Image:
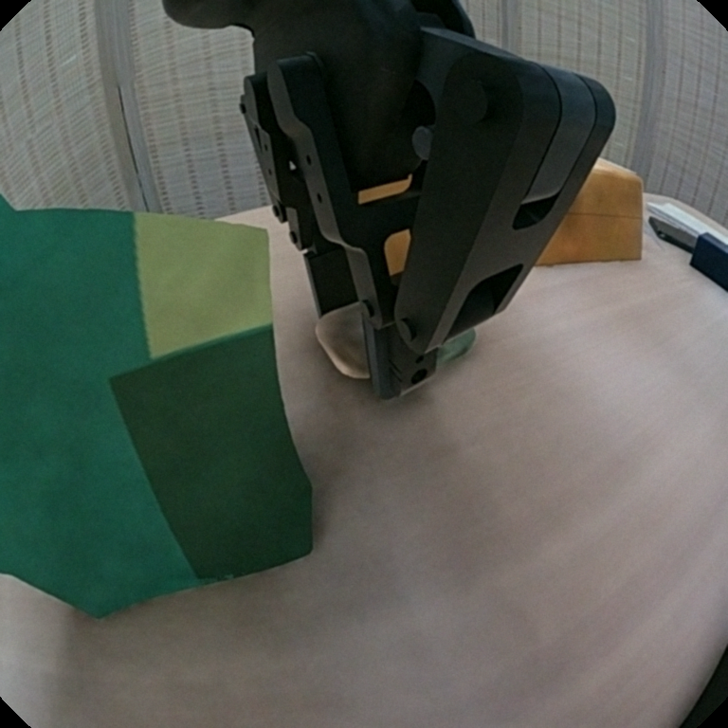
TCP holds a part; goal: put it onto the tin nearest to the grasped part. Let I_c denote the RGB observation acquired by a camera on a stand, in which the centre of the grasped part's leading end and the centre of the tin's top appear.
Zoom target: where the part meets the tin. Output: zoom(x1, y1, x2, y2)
zoom(200, 120, 570, 490)
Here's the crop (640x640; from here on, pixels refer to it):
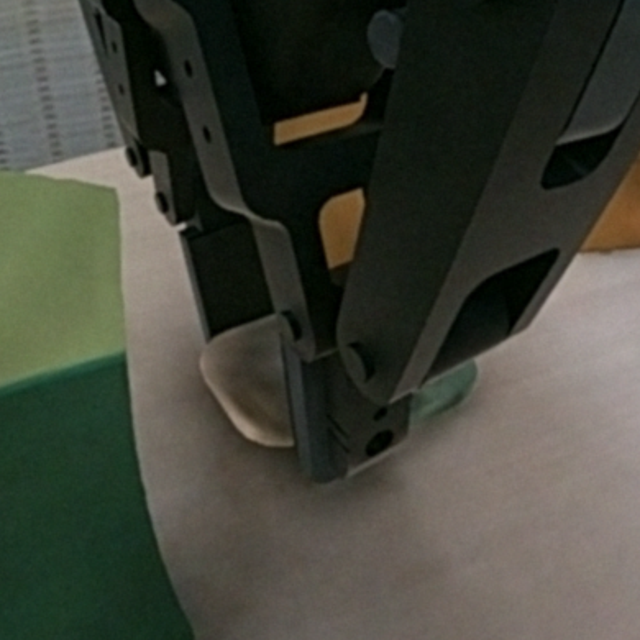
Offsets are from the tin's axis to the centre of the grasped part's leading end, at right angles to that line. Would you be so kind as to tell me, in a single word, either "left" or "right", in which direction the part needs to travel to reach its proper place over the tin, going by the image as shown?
right
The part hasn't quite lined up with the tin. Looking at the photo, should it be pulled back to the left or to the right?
It should be pulled back to the right.
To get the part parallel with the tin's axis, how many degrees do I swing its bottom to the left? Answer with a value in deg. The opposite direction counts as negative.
-0.5
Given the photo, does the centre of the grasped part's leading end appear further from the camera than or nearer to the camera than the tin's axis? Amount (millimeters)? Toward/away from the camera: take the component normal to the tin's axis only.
nearer, 7.0 mm
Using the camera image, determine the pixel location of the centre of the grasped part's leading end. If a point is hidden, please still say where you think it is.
(322, 363)
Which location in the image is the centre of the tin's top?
(366, 364)
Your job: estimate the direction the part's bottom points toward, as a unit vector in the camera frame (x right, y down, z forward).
[0.04, 0.70, 0.71]
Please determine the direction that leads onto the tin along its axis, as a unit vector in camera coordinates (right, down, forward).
[0.04, 0.71, 0.70]
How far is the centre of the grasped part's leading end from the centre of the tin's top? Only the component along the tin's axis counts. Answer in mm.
5.4 mm
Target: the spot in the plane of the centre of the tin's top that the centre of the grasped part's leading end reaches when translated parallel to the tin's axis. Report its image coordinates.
(322, 381)
